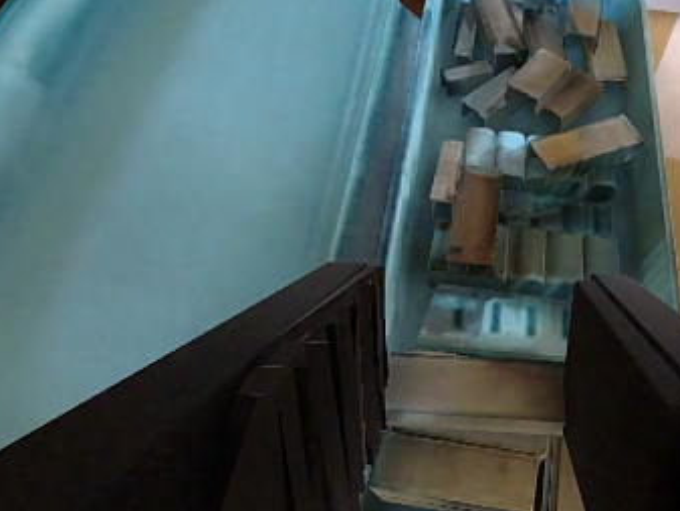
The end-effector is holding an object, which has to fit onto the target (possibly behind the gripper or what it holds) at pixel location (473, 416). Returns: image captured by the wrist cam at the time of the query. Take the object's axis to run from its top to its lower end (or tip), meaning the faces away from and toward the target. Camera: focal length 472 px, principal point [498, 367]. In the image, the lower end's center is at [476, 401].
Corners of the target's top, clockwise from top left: [401, 377], [554, 403], [548, 457], [387, 430]
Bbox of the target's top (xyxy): [387, 377, 554, 457]
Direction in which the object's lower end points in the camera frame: [-0.06, 0.48, 0.87]
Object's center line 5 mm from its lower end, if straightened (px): [477, 392]
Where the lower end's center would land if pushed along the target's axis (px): [475, 414]
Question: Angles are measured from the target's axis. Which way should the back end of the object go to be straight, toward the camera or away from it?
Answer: Toward the camera, by 5°.
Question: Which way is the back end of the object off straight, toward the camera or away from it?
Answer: Away from the camera, by 5°.
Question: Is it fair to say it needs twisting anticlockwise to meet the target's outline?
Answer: No
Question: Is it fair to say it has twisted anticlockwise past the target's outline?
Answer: Yes
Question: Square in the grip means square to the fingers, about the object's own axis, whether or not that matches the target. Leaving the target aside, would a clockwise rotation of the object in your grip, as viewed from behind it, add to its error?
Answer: Yes
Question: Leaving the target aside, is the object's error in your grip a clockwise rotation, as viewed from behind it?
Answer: Yes
